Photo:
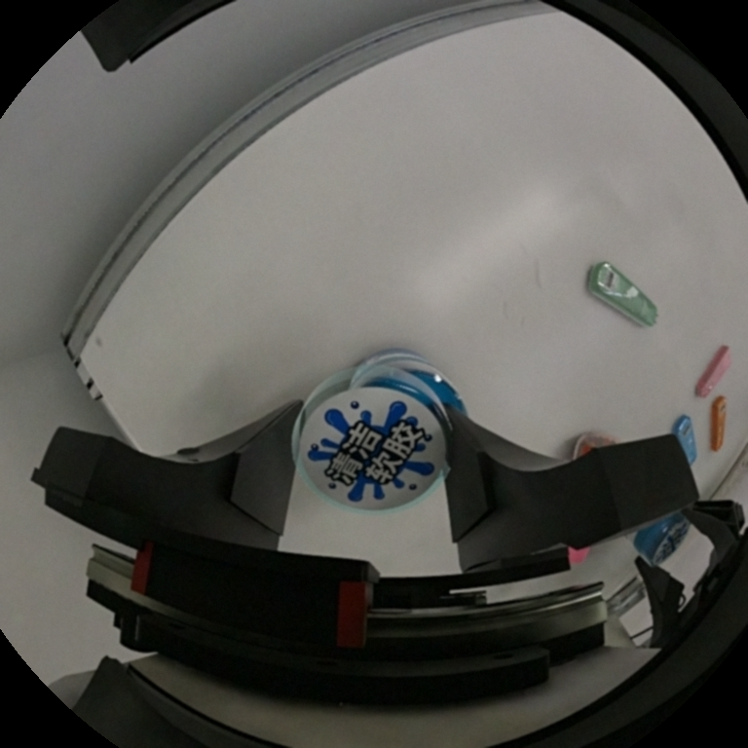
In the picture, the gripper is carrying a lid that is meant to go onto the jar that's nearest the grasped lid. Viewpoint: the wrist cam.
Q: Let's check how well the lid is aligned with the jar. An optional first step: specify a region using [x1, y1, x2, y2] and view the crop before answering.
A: [210, 240, 510, 540]
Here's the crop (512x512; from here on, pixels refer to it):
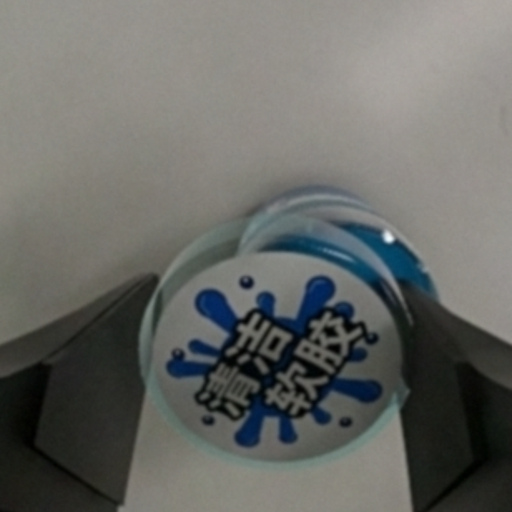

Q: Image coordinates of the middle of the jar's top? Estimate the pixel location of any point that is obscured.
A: (335, 333)

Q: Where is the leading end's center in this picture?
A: (278, 337)

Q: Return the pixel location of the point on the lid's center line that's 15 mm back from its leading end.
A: (276, 368)

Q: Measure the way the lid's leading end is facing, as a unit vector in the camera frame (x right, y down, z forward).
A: [0.02, -0.30, 0.95]

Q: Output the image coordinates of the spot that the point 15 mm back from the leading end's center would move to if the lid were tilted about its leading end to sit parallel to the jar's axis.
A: (278, 363)

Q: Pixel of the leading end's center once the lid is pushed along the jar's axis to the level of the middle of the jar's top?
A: (278, 319)

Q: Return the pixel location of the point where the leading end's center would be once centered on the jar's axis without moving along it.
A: (340, 351)

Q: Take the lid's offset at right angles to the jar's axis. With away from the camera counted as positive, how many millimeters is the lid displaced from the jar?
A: -6.6 mm

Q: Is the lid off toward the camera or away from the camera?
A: toward the camera

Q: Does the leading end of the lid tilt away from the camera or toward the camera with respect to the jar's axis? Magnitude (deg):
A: Toward, 5°

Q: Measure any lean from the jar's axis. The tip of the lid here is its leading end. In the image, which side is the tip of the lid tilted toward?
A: Right

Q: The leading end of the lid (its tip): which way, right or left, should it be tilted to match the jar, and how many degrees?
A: Left, 2°
